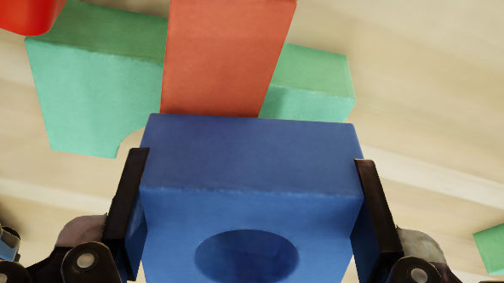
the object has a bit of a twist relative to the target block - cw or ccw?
ccw
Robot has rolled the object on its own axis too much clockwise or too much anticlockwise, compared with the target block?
anticlockwise
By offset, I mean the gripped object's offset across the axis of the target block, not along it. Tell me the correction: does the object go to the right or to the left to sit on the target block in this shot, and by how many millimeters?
To the left, 21.3 millimeters
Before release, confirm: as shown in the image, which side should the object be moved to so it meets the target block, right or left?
Left
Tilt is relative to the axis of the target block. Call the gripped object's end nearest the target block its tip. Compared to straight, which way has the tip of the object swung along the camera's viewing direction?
Away from the camera
